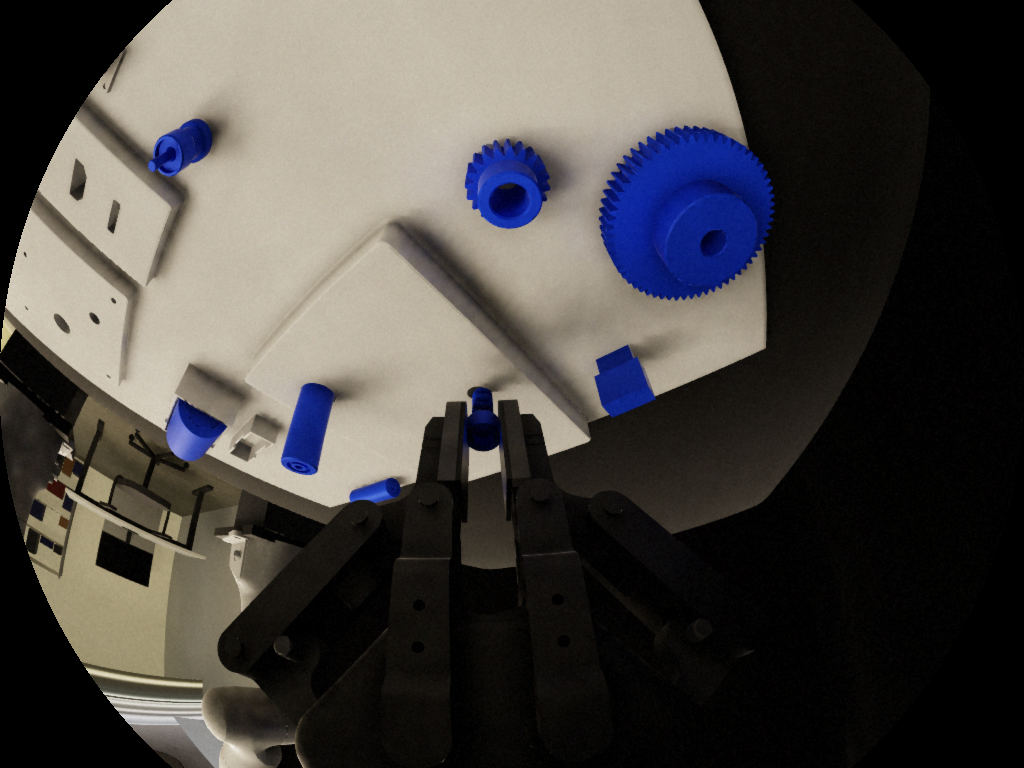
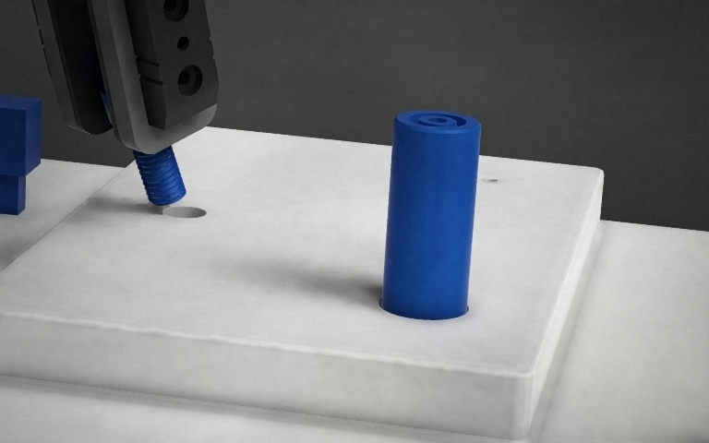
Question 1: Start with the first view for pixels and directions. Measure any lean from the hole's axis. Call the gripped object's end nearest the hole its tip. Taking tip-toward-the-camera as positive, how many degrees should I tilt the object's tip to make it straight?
23.1 degrees
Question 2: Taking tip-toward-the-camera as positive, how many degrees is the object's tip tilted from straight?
-23.1 degrees
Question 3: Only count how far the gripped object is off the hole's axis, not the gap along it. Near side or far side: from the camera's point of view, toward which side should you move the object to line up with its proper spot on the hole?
Far side
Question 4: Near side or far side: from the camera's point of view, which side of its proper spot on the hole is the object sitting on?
Near side
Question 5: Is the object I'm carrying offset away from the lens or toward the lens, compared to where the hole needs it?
It's offset toward the lens.
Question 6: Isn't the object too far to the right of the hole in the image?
Yes
